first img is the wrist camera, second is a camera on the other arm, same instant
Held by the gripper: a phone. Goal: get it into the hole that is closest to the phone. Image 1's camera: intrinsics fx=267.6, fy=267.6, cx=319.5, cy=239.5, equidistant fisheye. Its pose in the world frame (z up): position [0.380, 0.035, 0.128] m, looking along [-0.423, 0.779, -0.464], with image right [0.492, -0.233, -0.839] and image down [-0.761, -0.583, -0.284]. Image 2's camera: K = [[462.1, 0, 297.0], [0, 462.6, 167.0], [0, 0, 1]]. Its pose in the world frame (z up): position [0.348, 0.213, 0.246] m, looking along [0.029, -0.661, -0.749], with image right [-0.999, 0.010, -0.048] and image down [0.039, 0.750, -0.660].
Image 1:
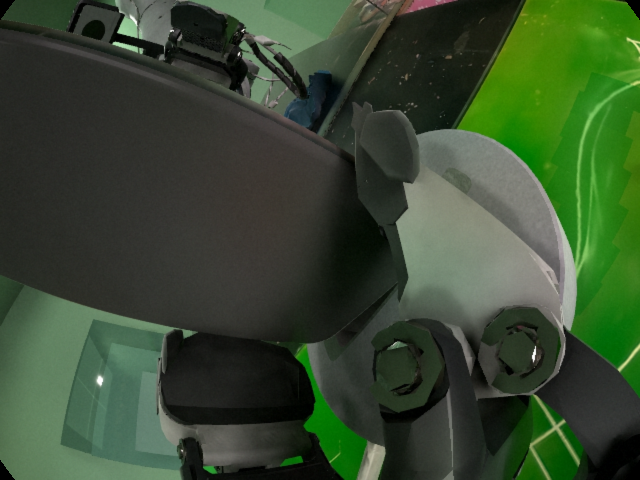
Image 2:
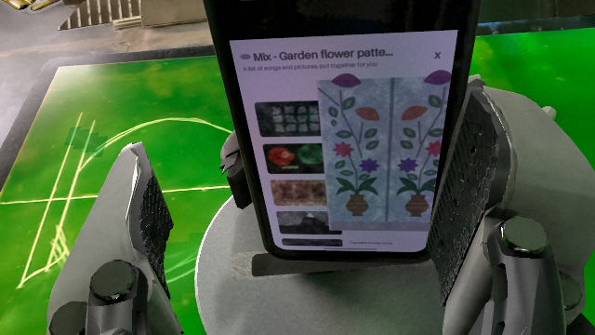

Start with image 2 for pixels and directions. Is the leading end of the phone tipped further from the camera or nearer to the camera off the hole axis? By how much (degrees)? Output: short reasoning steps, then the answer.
If it were straight, the phone would be seen about 31° from end-on
It's seen about 36° from end-on
Its tail end leans 36 - 31 = 5° further from the camera, so its leading end points nearer to the camera
Final answer: Nearer, 5 deg
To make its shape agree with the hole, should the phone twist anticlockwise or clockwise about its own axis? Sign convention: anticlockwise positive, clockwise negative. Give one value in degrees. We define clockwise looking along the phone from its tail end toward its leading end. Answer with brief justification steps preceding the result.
Across its leading end, its midline runs from [279, 253] to [421, 256]
Matched to the hole, that would run from [279, 262] to [419, 247]
So it's rolled about 9° clockwise
Final answer: +9
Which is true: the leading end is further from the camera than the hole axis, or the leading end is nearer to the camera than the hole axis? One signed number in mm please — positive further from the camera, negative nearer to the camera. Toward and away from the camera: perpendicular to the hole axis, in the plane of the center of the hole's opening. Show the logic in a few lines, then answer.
Image 2: leading end at [349, 254], hole at [335, 258]
Image 1: leading end at [375, 289], hole at [387, 277]
Let g be the gap along the axis, d the offset away from image 2's camera, and s the offset to the right in image 2
s ≈ 6.3 mm
In image 2 it looks 2.1 mm out along the axis: 0.5 g + 0.86 d - 0.02 s = 2.1
In image 1 it looks 3.4 mm out along the axis: 0.72 g - 0.54 d + 0.44 s = 3.4
Solving: g = 2.0 mm, d = 1.4 mm
Final answer: +1.4
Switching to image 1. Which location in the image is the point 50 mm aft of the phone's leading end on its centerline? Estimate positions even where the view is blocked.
[262, 262]
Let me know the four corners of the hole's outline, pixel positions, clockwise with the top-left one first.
[437, 187], [457, 201], [341, 350], [333, 330]
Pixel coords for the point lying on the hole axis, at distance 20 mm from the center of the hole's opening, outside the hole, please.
[349, 266]
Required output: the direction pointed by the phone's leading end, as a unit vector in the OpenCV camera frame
[0.79, 0.27, 0.56]
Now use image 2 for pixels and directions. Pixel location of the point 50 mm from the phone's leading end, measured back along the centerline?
[346, 179]
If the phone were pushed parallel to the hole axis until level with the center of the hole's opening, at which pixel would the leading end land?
[349, 256]
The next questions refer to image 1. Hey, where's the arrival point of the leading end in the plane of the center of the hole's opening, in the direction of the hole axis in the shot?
[379, 290]
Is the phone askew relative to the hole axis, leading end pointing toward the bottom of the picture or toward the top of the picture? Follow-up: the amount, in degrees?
Up, 1 deg
